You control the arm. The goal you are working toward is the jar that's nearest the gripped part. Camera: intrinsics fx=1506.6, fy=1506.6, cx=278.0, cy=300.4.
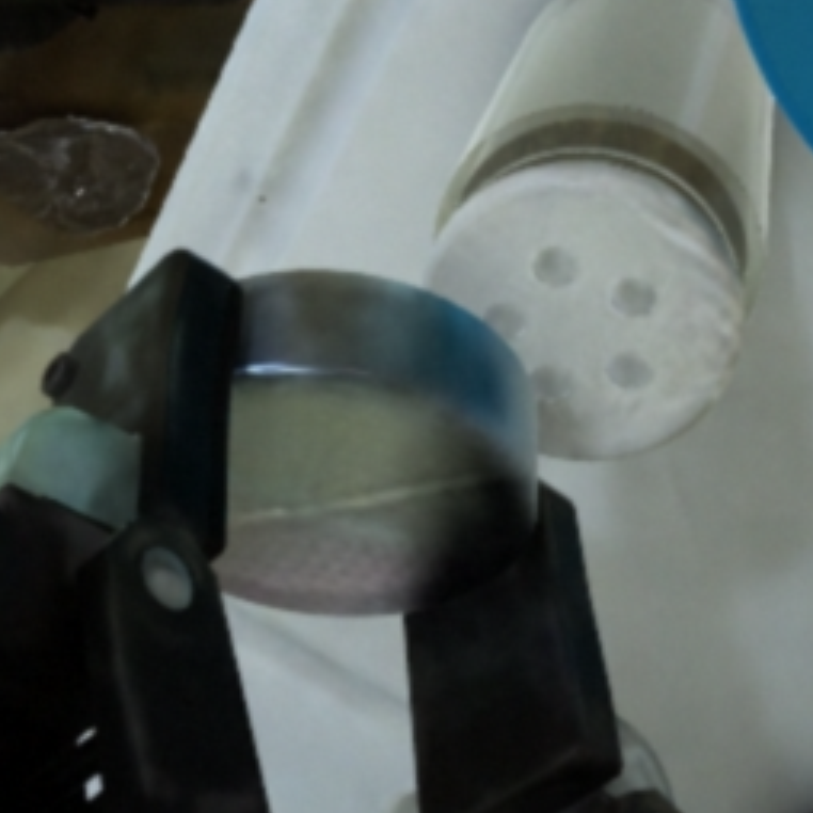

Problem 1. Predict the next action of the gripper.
Tilt the gripped part's back end 15° left and 17° closer to the camera, pivoting on its leading end. Shift the gripped part 22 mm right and 7 mm closer to the camera. Then guide it straight on.
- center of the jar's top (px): (573, 328)
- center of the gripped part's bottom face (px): (332, 404)
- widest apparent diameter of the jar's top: 328 px
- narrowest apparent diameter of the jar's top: 282 px
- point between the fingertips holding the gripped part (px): (327, 410)
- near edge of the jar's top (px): (635, 189)
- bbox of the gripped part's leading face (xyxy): [134, 265, 536, 518]
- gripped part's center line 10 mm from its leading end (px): (324, 478)
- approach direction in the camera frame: [0.30, -0.44, 0.85]
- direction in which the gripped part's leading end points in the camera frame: [0.11, -0.74, 0.66]
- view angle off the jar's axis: 28°
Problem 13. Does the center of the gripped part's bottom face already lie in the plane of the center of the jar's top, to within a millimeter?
no
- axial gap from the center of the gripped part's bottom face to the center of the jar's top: 24 mm
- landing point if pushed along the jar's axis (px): (383, 309)
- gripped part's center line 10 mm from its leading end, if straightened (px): (307, 452)
